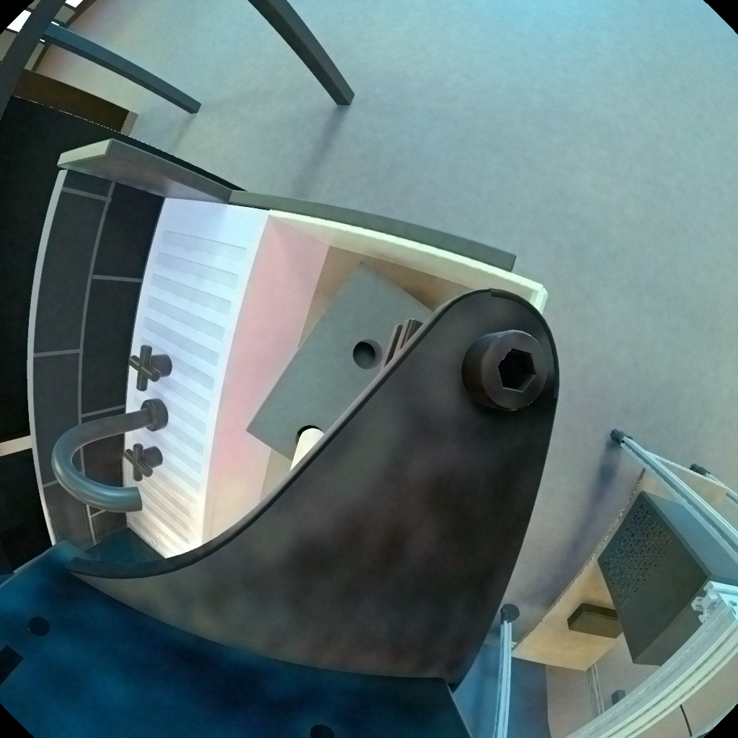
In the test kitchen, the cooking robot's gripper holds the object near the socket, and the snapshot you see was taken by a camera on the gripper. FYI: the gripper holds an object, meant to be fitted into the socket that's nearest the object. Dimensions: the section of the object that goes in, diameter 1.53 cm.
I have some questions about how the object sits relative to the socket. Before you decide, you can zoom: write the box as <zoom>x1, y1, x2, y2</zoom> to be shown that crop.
<zoom>260, 380, 360, 480</zoom>
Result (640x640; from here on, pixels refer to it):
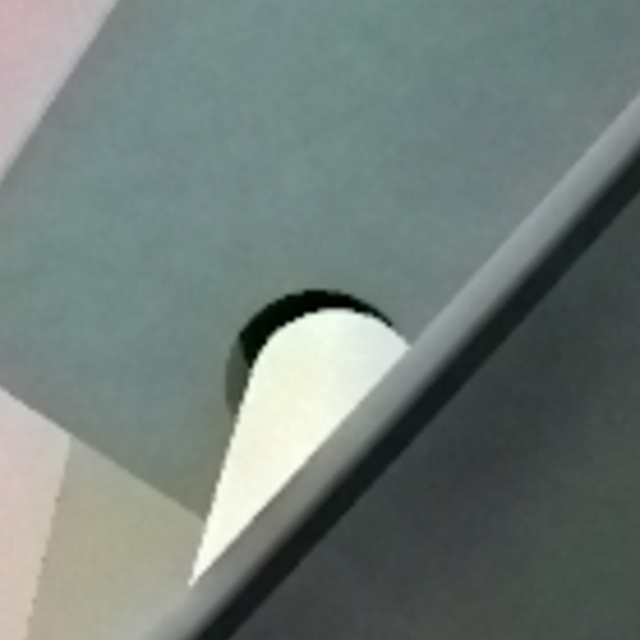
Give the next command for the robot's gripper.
Move the object 2.0 mm left and 4.3 mm toward the bottom of the picture. Then slide it straight in.
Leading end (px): [337, 395]
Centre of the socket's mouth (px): [319, 383]
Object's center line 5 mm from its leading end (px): [336, 408]
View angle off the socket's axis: 13°
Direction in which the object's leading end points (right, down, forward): [-0.14, -0.01, 0.99]
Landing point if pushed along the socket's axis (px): [339, 339]
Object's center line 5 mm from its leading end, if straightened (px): [336, 409]
